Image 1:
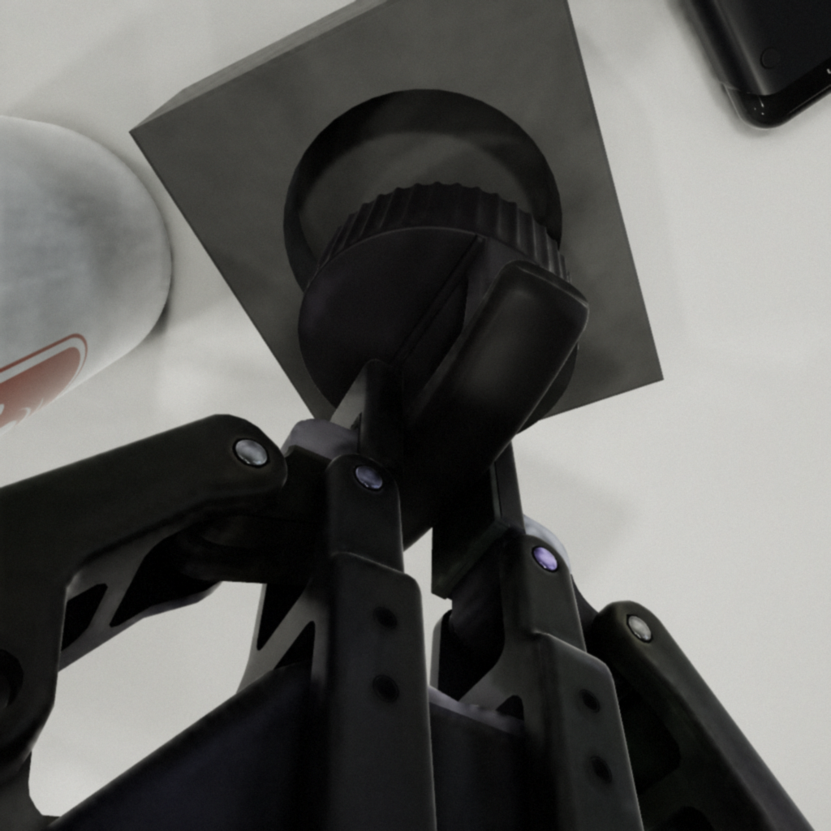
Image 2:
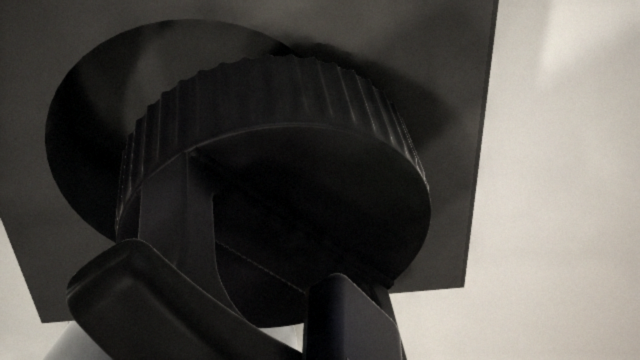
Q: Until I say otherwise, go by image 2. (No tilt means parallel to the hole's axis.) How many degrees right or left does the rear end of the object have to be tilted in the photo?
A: 5° left.

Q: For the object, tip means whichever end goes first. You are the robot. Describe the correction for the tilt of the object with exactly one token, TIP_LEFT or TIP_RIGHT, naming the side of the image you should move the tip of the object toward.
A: TIP_RIGHT

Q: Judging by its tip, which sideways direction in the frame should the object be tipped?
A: Right

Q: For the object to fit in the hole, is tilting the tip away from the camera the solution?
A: Yes

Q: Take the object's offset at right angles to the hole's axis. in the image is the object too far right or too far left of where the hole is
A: too far right
